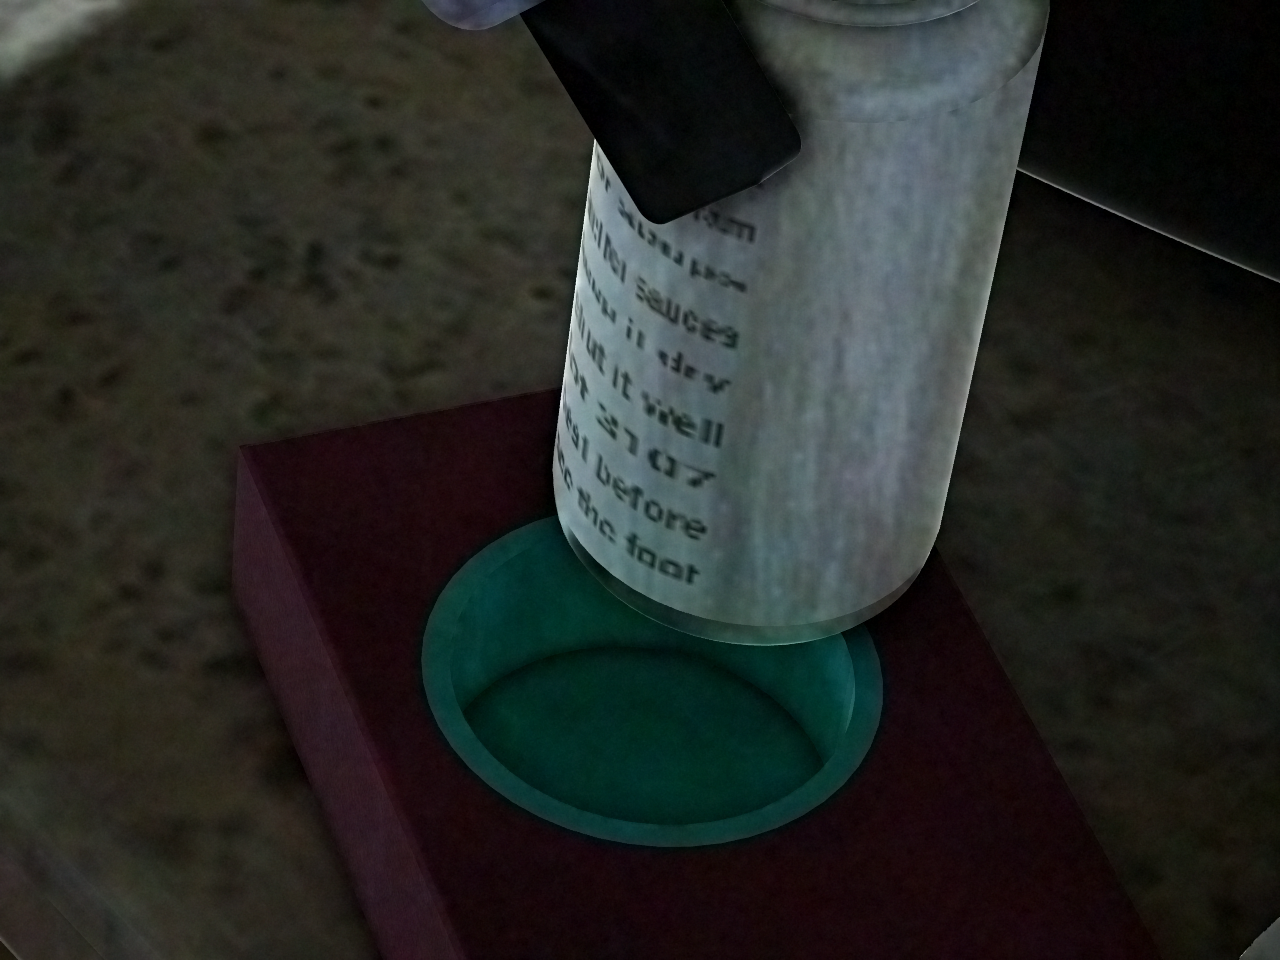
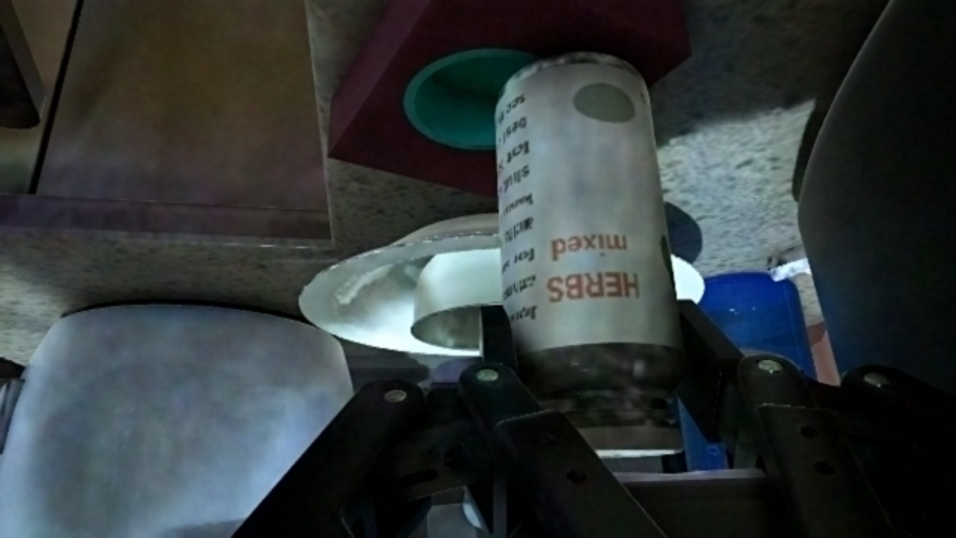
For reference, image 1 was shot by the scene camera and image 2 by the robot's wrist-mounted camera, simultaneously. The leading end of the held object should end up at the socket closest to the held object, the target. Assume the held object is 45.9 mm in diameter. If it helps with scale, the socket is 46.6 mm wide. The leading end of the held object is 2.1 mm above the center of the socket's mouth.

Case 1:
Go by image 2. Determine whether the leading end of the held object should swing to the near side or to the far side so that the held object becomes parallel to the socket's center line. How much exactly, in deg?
Far side, 0.7°
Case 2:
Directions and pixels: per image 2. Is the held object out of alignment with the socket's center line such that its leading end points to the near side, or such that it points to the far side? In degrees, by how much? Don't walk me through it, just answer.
Near side, 0.7°
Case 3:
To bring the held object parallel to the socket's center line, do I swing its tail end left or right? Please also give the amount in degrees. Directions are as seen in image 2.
Right, 0.3°
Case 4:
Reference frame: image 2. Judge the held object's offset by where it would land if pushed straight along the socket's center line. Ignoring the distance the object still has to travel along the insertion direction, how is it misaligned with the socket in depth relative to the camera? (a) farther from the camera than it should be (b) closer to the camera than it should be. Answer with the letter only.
b
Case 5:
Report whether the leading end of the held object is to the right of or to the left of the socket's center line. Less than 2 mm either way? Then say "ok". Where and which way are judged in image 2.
Right
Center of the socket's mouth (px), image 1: [653, 670]
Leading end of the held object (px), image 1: [742, 517]
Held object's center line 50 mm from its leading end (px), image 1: [796, 203]
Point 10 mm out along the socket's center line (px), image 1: [661, 610]
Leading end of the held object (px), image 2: [569, 95]
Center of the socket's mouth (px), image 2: [487, 105]
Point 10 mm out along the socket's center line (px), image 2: [488, 132]
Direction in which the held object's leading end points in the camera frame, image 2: [-0.02, -0.94, 0.34]
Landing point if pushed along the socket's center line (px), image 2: [568, 90]
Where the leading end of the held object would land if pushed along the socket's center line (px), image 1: [740, 529]
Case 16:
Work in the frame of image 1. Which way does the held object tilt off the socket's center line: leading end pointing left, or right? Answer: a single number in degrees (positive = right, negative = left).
-0.5
